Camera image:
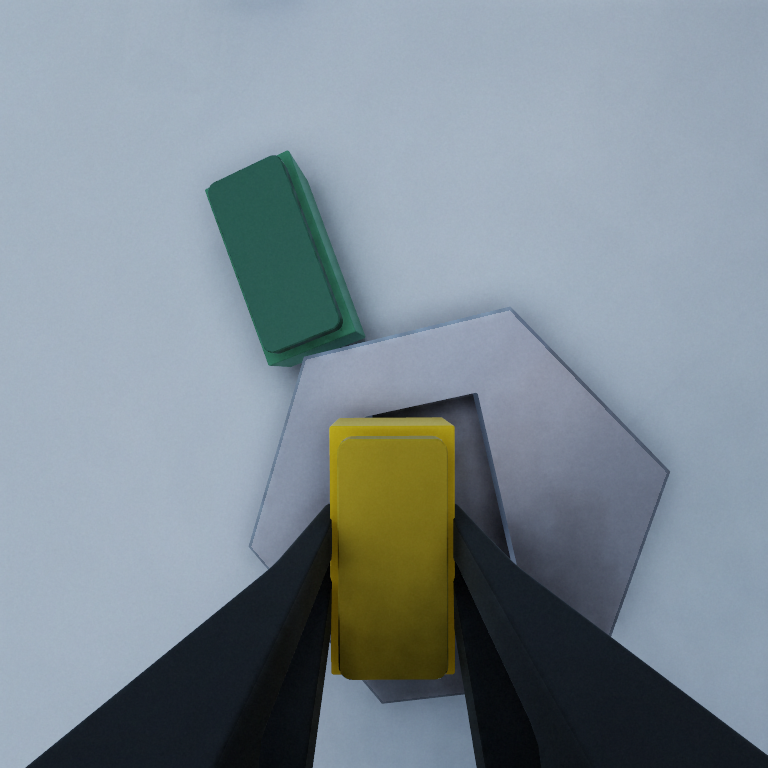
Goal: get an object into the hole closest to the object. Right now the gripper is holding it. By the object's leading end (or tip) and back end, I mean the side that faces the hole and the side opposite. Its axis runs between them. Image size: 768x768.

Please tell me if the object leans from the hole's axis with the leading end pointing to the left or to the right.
left
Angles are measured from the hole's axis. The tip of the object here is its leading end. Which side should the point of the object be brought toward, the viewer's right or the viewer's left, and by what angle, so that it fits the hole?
The viewer's right, 7°
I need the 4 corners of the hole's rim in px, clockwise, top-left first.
(364, 416), (477, 392), (527, 612), (412, 628)
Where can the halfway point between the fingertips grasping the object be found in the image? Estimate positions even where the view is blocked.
(391, 520)
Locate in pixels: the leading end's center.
(391, 521)
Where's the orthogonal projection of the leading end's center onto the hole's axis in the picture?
(444, 515)
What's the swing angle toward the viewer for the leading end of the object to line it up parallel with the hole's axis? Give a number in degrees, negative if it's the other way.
1
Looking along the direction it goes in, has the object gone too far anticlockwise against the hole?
No
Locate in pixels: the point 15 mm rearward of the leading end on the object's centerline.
(392, 544)
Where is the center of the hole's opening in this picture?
(444, 512)
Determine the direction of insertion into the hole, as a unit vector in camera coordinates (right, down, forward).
[0.12, -0.02, 0.99]
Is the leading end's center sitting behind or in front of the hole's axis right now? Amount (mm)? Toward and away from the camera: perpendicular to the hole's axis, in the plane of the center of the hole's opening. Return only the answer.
4.2 mm behind
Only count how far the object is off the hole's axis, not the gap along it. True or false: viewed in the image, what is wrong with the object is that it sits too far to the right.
False
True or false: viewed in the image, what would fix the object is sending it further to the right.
True
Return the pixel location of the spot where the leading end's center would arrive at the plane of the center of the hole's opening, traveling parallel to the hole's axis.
(392, 518)
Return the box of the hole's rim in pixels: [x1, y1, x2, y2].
[364, 392, 527, 628]
